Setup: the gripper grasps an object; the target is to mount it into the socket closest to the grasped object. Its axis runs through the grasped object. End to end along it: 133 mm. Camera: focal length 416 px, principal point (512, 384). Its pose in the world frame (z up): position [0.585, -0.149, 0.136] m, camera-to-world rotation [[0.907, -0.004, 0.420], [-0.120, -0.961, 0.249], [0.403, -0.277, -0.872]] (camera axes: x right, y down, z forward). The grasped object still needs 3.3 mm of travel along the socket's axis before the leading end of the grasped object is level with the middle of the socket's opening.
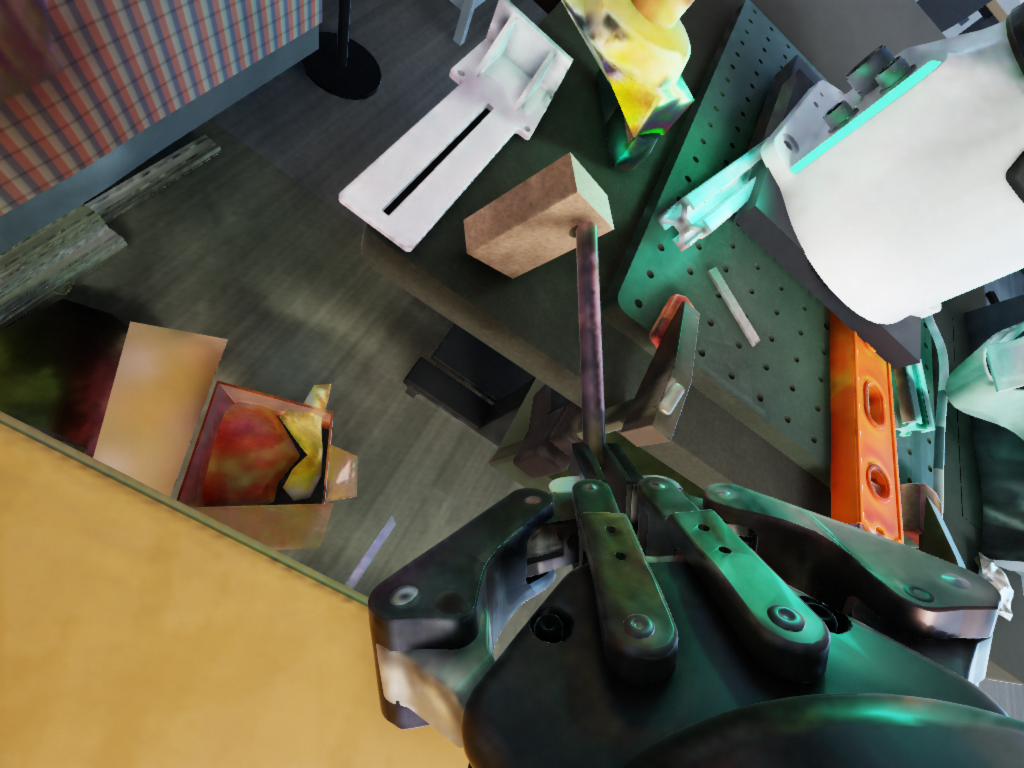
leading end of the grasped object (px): (586, 224)
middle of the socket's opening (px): (580, 231)
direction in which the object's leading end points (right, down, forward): [-0.01, -0.99, 0.13]
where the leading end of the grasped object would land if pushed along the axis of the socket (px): (585, 218)
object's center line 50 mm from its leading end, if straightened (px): (606, 330)

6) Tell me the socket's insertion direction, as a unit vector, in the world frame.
[0.00, 1.00, 0.00]

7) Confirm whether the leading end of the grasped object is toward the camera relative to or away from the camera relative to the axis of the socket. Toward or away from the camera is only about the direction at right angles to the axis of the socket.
toward

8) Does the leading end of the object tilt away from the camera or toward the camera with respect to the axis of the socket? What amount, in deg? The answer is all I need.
toward, 4.9 degrees

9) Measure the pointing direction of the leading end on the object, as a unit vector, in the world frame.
[0.05, 0.99, 0.15]

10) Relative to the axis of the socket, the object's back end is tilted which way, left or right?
left
